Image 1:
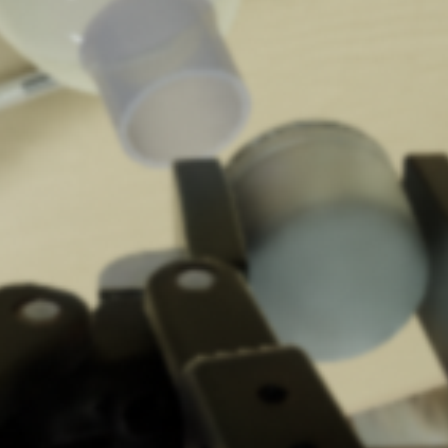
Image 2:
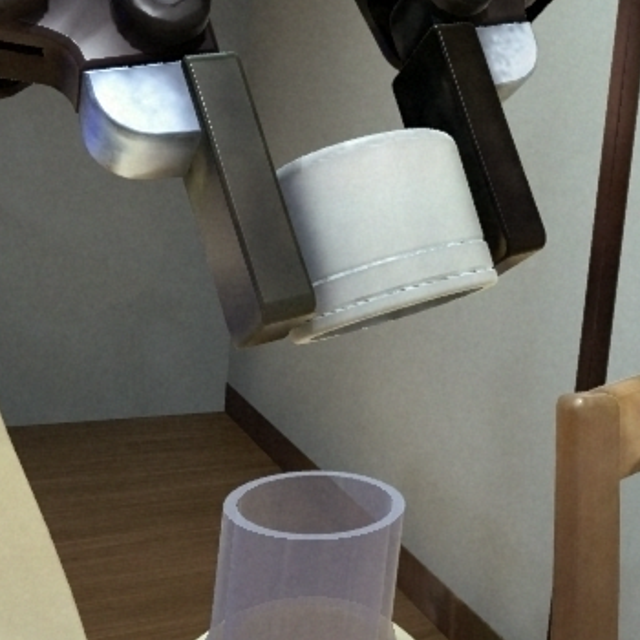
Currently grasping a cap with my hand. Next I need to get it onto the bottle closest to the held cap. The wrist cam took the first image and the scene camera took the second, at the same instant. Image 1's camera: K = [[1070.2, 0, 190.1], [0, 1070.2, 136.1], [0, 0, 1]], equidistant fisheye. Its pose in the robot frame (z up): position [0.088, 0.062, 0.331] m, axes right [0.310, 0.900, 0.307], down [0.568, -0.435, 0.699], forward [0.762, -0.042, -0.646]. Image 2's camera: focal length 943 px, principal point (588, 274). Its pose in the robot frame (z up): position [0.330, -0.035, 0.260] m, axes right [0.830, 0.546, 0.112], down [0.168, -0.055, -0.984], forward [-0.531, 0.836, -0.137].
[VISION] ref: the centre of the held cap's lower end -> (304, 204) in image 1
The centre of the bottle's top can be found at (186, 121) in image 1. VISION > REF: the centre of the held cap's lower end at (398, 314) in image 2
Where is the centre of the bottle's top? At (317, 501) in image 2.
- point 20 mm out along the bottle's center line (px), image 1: (223, 204)
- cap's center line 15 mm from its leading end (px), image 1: (320, 251)
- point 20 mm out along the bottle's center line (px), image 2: (327, 365)
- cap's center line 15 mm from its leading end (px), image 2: (369, 218)
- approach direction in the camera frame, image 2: [-0.11, 0.98, 0.14]
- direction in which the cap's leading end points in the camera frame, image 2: [0.30, 0.95, -0.03]
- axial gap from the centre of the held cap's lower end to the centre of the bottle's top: 26.4 mm
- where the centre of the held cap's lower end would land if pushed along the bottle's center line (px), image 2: (384, 483)
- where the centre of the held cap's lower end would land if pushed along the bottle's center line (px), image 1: (249, 95)
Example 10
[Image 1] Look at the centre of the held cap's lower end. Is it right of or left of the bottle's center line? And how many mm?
12.1 mm right
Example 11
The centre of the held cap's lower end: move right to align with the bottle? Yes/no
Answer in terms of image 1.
no
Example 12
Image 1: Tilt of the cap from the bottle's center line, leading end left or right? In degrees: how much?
5° right
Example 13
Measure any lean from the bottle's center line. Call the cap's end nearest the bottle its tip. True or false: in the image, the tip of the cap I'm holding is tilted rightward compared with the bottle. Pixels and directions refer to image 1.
True
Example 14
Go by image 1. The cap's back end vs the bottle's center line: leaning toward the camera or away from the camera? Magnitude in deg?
25° toward
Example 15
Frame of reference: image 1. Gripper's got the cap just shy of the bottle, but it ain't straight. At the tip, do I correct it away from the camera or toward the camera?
Toward
